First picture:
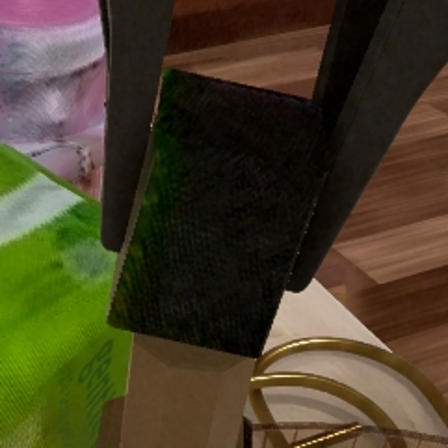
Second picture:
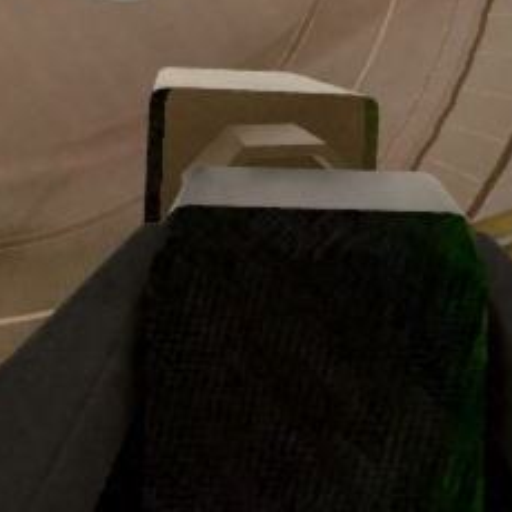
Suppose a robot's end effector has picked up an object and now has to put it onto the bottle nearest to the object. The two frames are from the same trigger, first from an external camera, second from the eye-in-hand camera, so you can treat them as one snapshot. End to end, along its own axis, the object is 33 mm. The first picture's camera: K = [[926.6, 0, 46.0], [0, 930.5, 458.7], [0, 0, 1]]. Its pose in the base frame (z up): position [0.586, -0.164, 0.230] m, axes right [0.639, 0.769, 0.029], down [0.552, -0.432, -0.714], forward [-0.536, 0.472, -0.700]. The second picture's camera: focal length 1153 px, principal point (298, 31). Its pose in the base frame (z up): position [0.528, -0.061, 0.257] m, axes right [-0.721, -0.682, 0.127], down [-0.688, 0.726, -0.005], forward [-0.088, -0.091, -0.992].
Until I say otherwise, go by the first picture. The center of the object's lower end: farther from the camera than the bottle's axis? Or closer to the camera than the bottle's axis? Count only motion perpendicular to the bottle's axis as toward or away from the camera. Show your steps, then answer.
The first picture: leading end at (187, 291), bottle at (194, 331)
The second picture: leading end at (310, 313), bottle at (288, 243)
Let g be the gap along the axis, d the offset away from the first picture's camera, and s the offset to the right in the first picture
s ≈ -2.5 mm
In the first picture it looks 6.9 mm out along the axis: 0.81 g + 0.58 d + 0.01 s = 6.9
In the second picture it looks -2.2 mm across the axis (right is positive): -0.62 d - 0.78 s = -2.2
Solving: g = 3.8 mm, d = 6.7 mm
So: Farther
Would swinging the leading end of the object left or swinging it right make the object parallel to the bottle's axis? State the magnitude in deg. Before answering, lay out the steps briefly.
Leading end at (187, 291)
30 mm back along its center line: (236, 137)
If it were straight, that would be at (212, 133)
The difference has a component of 23.8 px right
At about 6.32 px/mm, that's 23.8 / 6.32 = 3.8 mm
Its rear end leans asin(3.8 / 30) = 7° that way, so its leading end points left
So: 7° right
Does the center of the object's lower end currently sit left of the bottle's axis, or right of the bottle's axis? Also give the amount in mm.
2.5 mm left
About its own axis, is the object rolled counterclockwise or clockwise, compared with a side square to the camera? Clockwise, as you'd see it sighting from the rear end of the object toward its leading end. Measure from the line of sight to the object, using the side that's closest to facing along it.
Counterclockwise
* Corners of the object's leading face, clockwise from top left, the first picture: (121, 231), (259, 262), (262, 360), (104, 325)
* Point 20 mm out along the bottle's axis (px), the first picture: (211, 233)
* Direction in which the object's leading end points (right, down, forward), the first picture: [-0.15, 0.69, 0.70]
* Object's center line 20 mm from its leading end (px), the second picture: (312, 365)
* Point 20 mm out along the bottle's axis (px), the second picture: (313, 281)
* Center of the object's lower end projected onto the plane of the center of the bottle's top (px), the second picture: (305, 305)
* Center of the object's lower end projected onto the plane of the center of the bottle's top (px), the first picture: (184, 308)
